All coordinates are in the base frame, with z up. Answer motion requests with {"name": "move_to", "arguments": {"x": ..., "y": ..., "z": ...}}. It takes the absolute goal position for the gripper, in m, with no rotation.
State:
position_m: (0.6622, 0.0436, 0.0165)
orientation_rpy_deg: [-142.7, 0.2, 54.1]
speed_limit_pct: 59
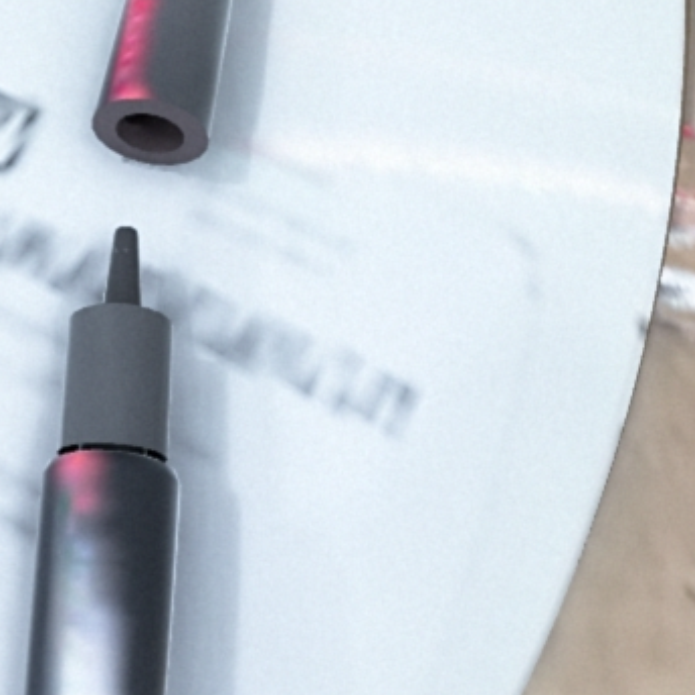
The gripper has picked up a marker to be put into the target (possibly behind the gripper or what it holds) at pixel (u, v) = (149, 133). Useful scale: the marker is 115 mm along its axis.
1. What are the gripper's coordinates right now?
(0.6622, 0.0436, 0.0165)
